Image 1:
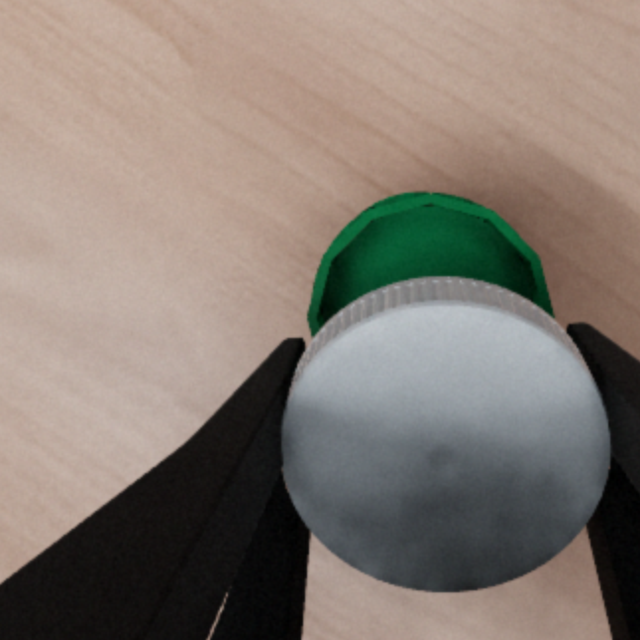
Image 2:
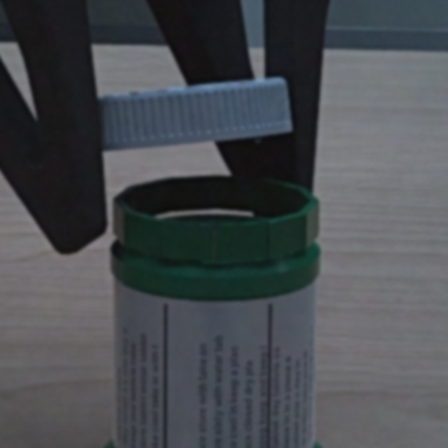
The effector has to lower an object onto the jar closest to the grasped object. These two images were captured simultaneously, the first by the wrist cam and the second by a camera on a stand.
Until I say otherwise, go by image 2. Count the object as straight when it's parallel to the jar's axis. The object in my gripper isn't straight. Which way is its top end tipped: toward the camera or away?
Away from the camera.

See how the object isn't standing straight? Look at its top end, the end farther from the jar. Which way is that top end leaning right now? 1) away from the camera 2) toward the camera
1

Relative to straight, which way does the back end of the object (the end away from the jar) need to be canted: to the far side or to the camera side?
Camera side

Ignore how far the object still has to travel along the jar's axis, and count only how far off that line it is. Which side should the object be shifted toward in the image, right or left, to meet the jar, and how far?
Right, 7.1 mm

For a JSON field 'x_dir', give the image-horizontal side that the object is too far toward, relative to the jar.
left

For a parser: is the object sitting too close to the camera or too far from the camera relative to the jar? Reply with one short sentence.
It is too far from the camera.

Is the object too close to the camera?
No.

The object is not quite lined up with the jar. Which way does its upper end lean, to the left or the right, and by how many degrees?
To the left, 6°

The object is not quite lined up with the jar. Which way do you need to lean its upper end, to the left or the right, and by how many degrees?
To the right, 6°

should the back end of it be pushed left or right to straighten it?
right
